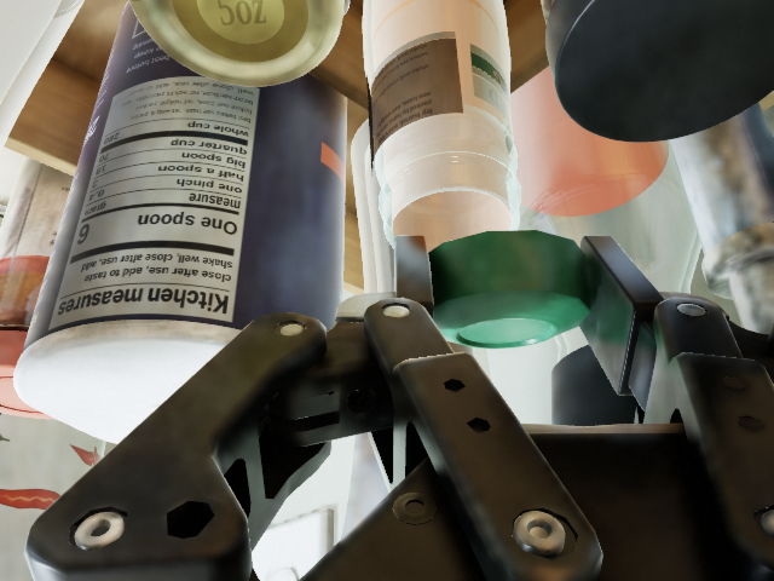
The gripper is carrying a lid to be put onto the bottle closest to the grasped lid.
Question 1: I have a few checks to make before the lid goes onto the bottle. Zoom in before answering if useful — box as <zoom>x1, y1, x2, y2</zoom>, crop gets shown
<zoom>320, 50, 670, 400</zoom>
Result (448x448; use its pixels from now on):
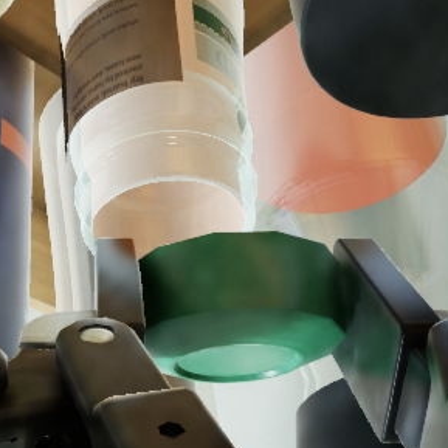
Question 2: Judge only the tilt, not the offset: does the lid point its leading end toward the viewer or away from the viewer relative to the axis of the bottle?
Toward
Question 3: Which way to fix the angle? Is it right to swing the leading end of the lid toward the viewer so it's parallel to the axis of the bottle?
No
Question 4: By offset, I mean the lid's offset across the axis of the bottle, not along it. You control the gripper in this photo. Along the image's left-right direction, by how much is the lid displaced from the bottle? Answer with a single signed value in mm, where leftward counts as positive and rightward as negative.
-11 mm
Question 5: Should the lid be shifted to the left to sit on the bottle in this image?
Yes
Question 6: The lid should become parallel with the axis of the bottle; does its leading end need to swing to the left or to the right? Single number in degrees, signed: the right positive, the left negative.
-2
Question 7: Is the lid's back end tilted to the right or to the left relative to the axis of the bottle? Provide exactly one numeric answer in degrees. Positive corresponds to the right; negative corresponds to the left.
-2
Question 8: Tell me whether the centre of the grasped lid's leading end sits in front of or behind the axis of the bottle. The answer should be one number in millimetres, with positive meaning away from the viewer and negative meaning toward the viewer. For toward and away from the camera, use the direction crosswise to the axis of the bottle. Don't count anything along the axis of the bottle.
0
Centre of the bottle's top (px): [168, 230]
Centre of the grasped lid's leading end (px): [228, 277]
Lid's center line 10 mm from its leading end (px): [232, 326]
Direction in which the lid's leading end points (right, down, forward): [-0.02, -0.93, 0.36]
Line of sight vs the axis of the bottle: 54 degrees
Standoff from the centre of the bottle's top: 12 mm
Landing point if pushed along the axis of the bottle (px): [222, 224]
